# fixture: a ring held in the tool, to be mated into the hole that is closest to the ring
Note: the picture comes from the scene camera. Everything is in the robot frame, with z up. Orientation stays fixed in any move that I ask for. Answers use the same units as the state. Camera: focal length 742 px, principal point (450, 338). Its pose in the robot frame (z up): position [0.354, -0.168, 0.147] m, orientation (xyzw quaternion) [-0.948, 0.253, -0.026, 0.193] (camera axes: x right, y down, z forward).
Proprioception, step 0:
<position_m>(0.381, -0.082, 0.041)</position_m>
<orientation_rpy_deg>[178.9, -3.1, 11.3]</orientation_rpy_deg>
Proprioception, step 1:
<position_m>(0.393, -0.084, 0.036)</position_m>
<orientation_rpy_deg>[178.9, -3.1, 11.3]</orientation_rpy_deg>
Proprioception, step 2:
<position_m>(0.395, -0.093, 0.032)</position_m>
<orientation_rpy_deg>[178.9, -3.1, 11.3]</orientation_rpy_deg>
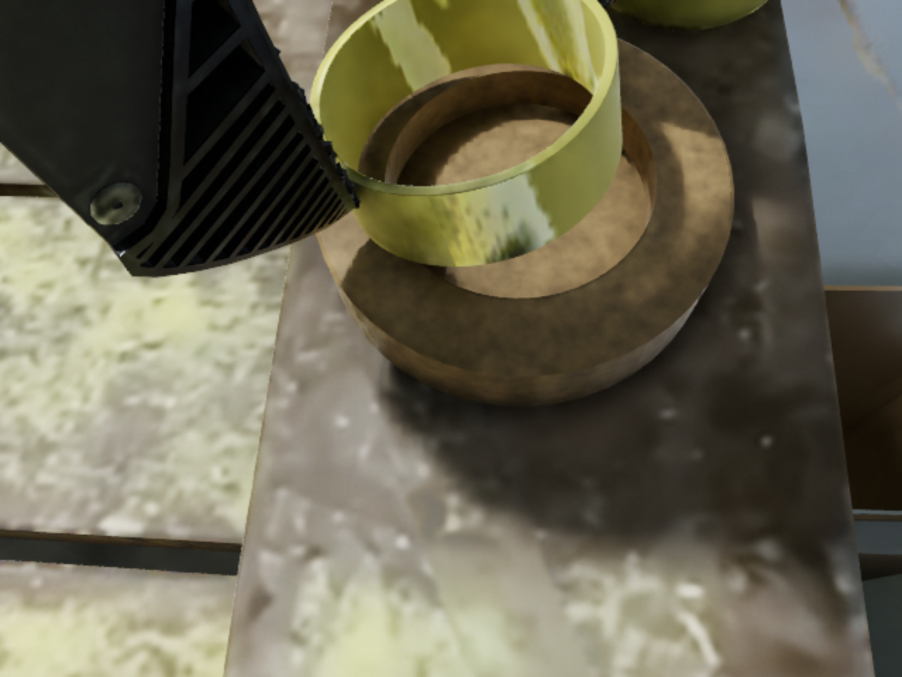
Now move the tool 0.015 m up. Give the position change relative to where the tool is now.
(0.000, 0.000, 0.015)

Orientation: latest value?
[178.9, -3.1, 11.3]

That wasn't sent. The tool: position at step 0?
(0.381, -0.082, 0.041)

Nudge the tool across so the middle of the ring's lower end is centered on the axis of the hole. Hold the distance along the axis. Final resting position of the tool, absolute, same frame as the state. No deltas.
(0.401, -0.097, 0.032)
